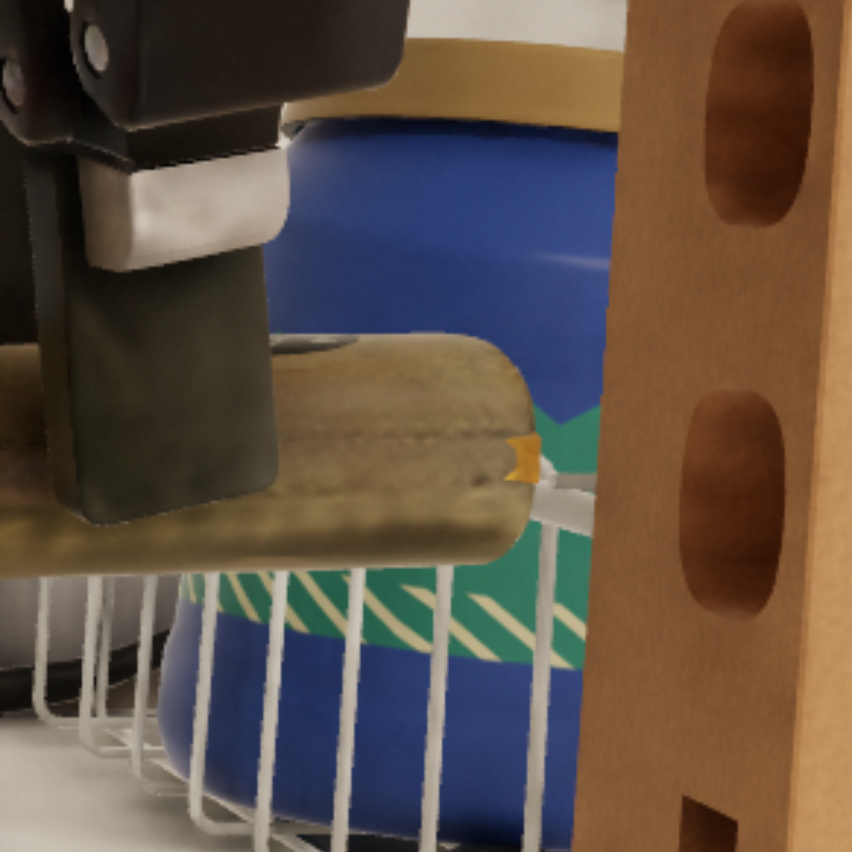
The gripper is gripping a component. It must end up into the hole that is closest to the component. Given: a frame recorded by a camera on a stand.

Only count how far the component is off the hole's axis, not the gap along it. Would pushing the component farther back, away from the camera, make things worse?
No
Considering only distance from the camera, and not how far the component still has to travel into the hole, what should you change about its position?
Move it farther from the camera
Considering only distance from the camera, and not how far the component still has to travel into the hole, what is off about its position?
It is too close to the camera
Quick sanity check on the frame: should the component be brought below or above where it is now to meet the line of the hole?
Below
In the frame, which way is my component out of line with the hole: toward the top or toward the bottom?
top
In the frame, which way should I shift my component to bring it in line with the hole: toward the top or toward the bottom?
bottom
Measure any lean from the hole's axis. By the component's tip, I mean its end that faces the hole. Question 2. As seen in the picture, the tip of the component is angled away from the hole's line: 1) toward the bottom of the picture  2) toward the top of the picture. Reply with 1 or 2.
2
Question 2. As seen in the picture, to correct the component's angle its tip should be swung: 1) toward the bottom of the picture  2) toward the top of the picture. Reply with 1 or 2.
1
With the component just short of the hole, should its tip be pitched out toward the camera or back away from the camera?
Out toward the camera
